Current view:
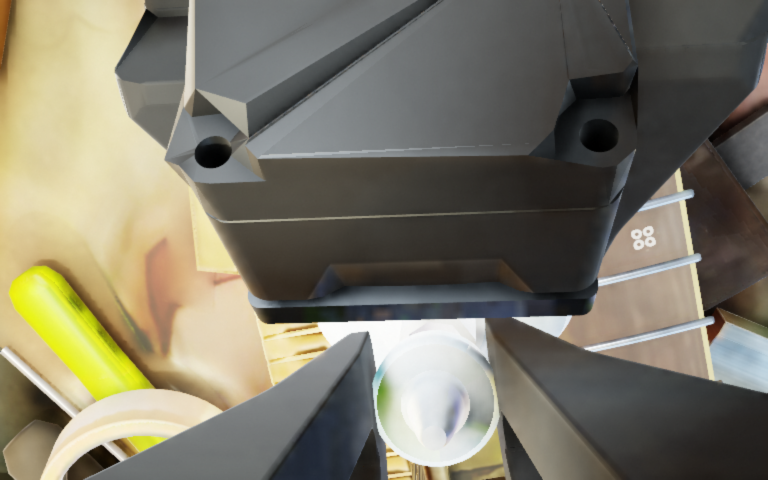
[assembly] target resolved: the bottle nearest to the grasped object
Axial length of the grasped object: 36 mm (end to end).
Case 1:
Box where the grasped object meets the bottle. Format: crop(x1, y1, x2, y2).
crop(210, 120, 570, 480)
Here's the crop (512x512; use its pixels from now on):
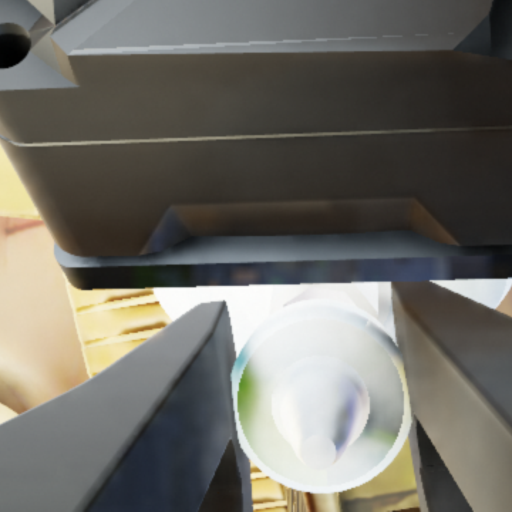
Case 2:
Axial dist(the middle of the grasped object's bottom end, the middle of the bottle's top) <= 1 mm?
No
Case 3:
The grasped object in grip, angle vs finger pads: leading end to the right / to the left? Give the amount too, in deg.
0°
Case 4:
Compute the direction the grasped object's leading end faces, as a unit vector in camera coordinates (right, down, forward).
[0.06, 0.04, 1.00]
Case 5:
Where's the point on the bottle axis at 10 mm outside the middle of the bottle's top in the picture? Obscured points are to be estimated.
[320, 371]
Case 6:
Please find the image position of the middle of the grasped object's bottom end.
[321, 385]
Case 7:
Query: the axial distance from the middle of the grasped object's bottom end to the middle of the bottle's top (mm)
16.8 mm
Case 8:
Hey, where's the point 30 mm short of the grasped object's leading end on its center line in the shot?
[319, 439]
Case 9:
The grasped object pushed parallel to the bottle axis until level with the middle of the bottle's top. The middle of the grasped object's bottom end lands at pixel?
[324, 304]
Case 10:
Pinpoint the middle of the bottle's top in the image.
[322, 325]
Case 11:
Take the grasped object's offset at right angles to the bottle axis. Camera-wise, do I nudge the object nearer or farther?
farther
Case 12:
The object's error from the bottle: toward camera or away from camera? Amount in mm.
Toward camera, 2.4 mm.
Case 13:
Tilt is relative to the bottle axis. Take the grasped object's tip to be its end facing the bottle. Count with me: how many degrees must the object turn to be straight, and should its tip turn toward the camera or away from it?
23 degrees, toward the camera.
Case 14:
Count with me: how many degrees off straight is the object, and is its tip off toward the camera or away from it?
23 degrees, away from the camera.
